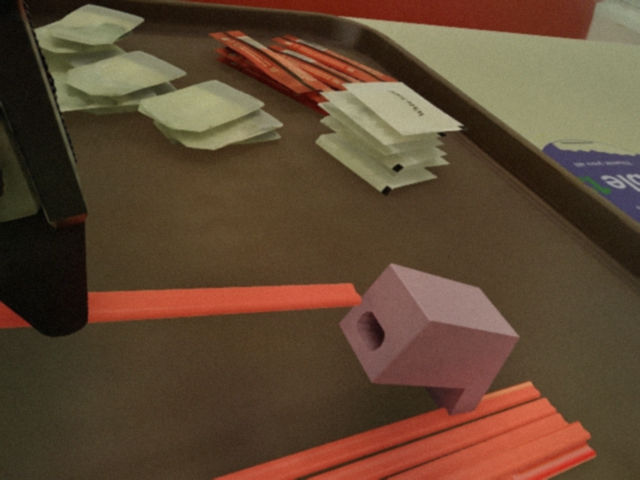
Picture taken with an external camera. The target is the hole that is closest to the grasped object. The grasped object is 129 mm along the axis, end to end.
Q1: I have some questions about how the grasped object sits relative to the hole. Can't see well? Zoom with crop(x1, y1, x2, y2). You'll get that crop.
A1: crop(190, 190, 410, 410)
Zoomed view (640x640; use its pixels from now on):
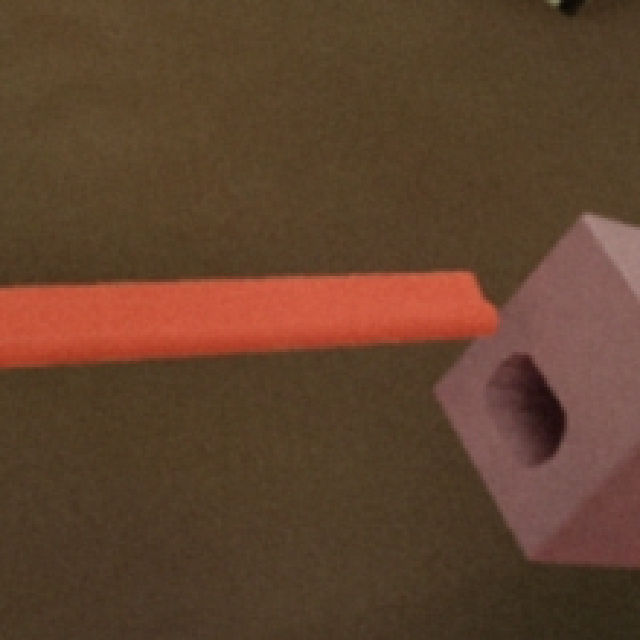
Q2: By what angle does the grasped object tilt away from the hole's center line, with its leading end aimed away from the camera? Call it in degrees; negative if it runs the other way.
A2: -8
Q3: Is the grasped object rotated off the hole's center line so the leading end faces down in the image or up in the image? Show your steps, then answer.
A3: Leading end at [478, 303]
30 mm back along its center line: [161, 319]
If it were straight, that would be at [197, 245]
The difference has a component of 79.1 px down in the image
At about 13.57 px/mm, that's 79.1 / 13.57 = 5.8 mm
Its back end leans asin(5.8 / 30) = 11° that way, so its leading end points up in the image
Answer: Up
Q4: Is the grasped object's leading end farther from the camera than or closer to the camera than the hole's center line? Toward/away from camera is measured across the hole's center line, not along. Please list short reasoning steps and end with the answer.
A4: Leading end at [478, 303], hole at [524, 410]
Gap along the axis ≈ 9.8 mm
Pushed straight in, it lands at [553, 319]
Its miss has a component of 13.7 px closer to the camera
Scale that way ≈ 8.4 px/mm
Offset = 13.7 / 8.4 = 1.6 mm
Answer: Closer
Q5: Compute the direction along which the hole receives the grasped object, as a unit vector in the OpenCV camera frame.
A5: [0.73, 0.21, 0.66]
